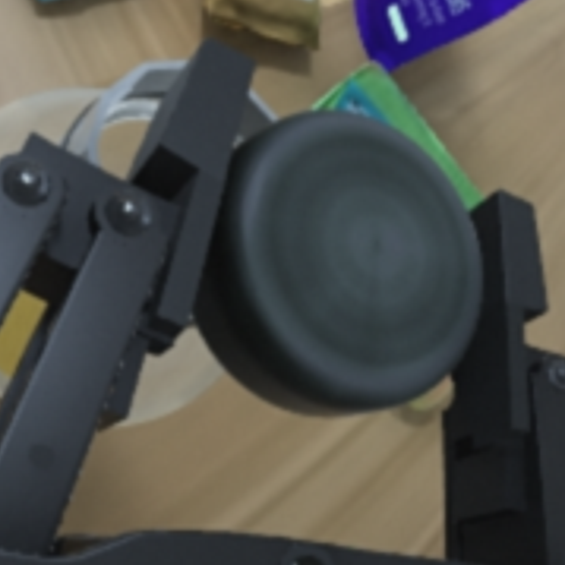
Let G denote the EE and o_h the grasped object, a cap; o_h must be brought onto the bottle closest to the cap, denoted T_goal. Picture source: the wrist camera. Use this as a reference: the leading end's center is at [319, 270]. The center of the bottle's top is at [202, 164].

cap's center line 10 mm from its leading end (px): [362, 252]
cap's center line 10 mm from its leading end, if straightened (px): [364, 251]
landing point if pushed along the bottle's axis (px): [286, 284]
